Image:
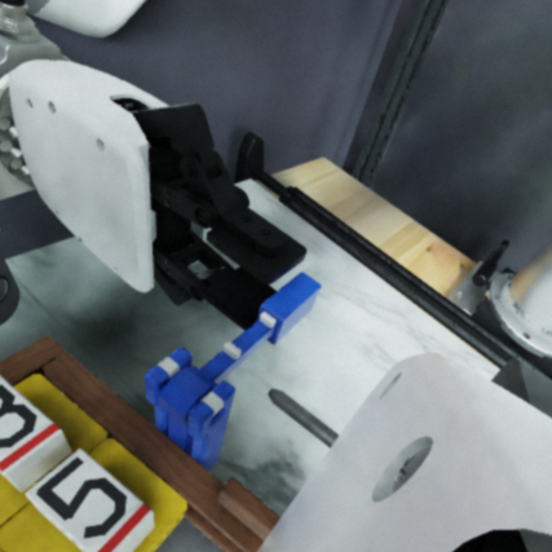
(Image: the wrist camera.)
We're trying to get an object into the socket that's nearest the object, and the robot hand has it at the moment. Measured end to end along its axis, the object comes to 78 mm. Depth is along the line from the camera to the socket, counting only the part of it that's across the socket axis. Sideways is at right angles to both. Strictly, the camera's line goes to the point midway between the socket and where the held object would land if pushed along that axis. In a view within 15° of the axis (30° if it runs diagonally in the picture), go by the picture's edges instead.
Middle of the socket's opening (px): (217, 417)
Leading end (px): (269, 391)
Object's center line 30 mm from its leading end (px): (329, 437)
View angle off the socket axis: 77°
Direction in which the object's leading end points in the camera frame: [-0.81, -0.57, 0.16]
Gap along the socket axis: 10.6 mm
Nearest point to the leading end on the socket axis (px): (237, 433)
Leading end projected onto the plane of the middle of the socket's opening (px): (249, 375)
